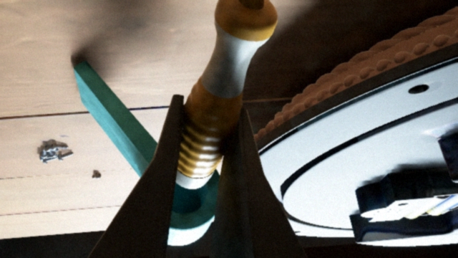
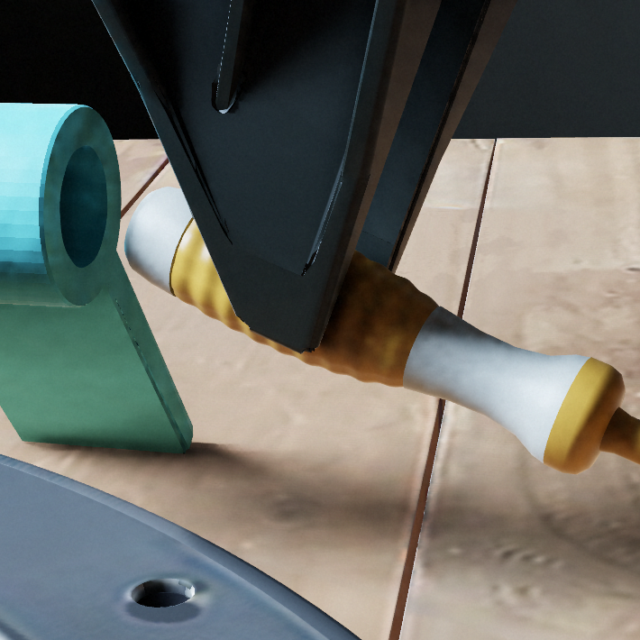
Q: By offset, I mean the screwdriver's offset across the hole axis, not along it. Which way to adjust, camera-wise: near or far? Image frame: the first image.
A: Near.
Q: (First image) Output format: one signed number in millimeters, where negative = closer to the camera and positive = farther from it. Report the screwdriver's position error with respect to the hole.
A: 2.3
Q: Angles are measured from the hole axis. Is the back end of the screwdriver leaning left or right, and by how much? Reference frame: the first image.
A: Right, 2°
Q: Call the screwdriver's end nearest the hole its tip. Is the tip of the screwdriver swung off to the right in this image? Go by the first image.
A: No.
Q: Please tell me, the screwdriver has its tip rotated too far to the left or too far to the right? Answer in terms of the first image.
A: Too far to the left.
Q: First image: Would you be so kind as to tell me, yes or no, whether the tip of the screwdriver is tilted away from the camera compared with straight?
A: No
